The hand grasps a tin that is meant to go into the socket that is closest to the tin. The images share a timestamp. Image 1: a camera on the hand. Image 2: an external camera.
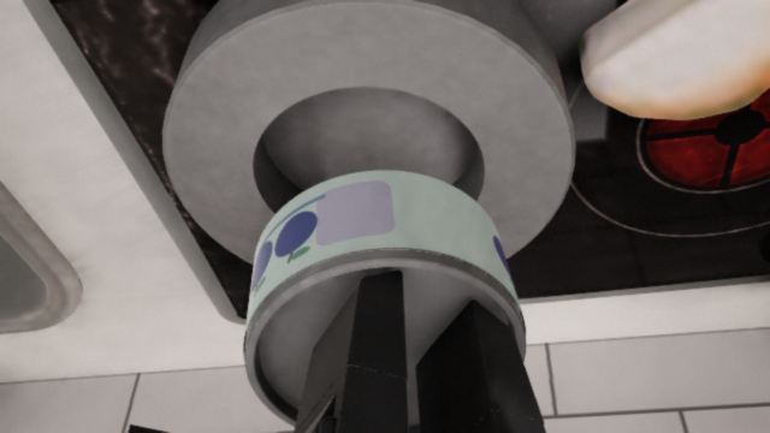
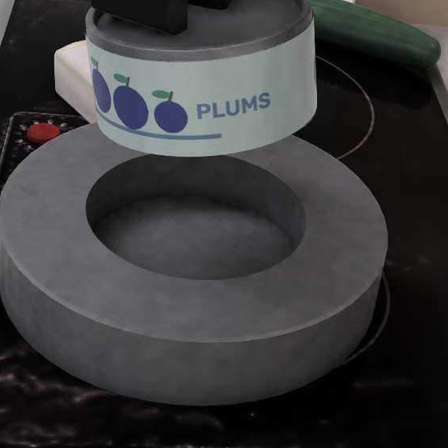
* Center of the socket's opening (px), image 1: x=368, y=178
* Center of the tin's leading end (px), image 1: x=379, y=272
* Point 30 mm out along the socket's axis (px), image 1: x=365, y=260
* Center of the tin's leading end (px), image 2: x=207, y=107
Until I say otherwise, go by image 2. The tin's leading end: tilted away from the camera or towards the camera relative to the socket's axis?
Towards
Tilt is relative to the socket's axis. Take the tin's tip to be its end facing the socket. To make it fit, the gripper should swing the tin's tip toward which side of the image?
Left
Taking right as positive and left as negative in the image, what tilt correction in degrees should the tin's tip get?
-10°
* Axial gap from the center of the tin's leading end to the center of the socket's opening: 34.3 mm
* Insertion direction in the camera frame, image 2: [-0.14, 0.82, 0.55]
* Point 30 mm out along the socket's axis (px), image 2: x=205, y=126
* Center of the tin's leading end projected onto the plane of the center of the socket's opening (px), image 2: x=198, y=203
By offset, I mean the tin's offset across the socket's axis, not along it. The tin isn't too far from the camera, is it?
Yes, it is.
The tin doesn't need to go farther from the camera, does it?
No, it doesn't.
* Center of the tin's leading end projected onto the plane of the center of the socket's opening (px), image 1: x=382, y=177
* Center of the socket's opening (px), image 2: x=197, y=210
